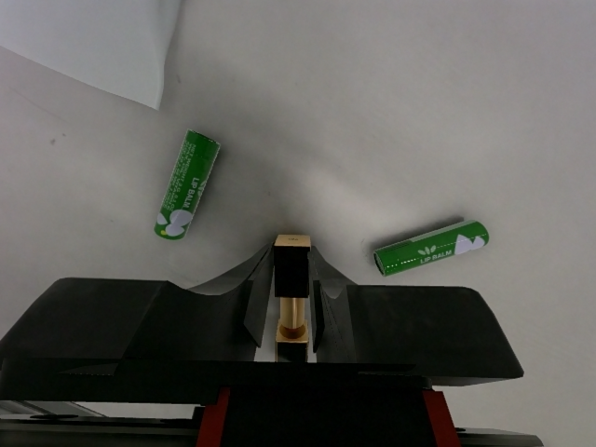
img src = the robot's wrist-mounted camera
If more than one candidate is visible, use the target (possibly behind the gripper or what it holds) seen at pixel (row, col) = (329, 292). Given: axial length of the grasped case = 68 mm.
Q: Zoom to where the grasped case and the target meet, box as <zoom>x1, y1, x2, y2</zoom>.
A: <zoom>240, 250, 350, 360</zoom>
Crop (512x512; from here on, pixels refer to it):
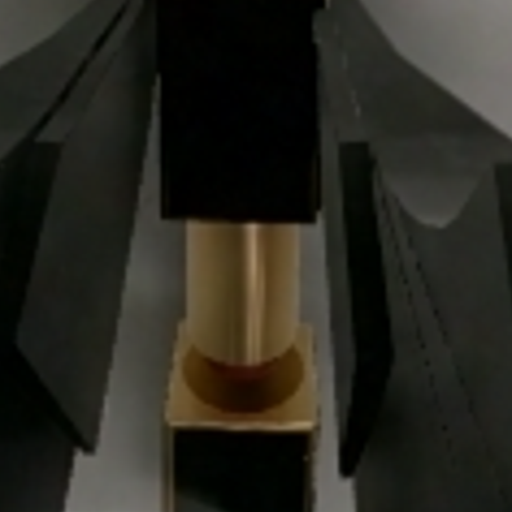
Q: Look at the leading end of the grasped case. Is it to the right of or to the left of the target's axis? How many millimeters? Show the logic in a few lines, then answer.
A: Leading end at (242, 354), target at (243, 367)
Gap along the axis ≈ 1.1 mm
Pushed straight in, it lands at (241, 360)
Its miss has a component of 1.7 px left
Scale that way ≈ 6.26 px/mm
Offset = 1.7 / 6.26 = 0.3 mm
=> 0.3 mm left
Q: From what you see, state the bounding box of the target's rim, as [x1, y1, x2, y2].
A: [182, 326, 304, 413]
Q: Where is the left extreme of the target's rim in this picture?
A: (182, 365)
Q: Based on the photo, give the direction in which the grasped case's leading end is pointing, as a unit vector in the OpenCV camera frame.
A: [-0.02, 0.97, 0.25]
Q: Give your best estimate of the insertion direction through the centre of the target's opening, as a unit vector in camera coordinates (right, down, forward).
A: [-0.03, 0.97, 0.23]
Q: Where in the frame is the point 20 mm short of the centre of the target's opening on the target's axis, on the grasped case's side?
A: (246, 257)
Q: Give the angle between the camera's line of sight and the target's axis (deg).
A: 50
